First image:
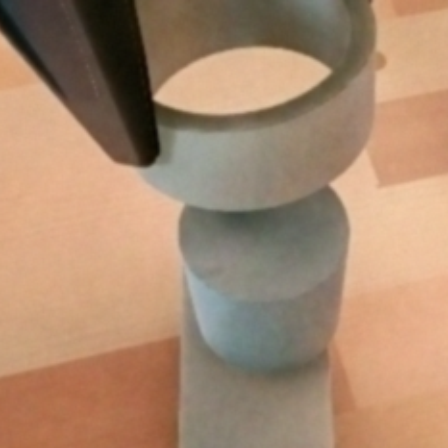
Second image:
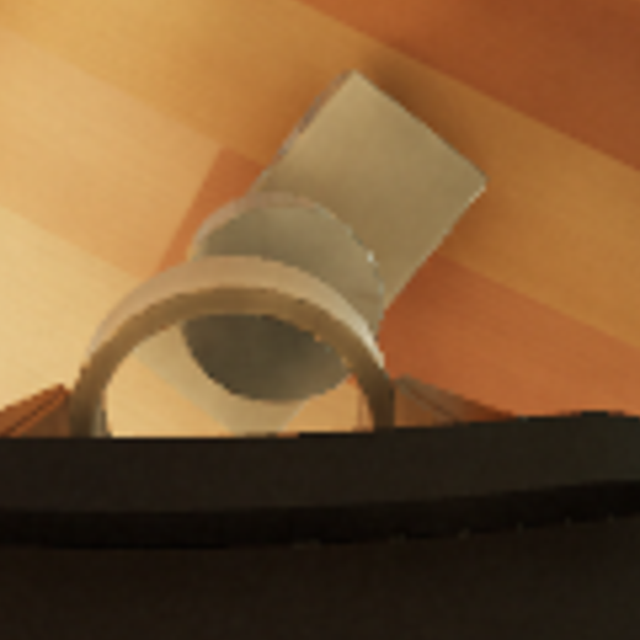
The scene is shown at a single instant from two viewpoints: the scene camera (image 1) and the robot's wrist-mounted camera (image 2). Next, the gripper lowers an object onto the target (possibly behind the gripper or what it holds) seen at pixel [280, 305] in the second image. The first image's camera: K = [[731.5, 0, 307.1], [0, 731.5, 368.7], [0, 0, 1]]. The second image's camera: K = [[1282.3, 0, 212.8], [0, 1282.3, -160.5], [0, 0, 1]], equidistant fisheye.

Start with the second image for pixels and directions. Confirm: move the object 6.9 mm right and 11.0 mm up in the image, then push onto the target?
No. Tilt the object's rear end 7 degrees up in the image, pivoting on its leading end. Then make that move, and slide it straight on.
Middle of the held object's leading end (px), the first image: (247, 115)
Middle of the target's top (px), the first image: (263, 227)
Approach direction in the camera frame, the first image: [-0.02, 0.41, 0.91]
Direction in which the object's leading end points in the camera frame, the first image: [0.06, 0.49, 0.87]
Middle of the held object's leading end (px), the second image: (232, 401)
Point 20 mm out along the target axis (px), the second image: (289, 329)
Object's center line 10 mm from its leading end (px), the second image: (232, 428)
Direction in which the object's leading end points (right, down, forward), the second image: [0.01, 0.09, 1.00]
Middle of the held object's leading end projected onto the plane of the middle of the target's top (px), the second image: (230, 382)
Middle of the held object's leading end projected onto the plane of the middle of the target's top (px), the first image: (251, 165)
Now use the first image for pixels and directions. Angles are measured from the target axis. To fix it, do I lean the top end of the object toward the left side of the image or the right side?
Right side
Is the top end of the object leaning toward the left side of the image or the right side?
Left side
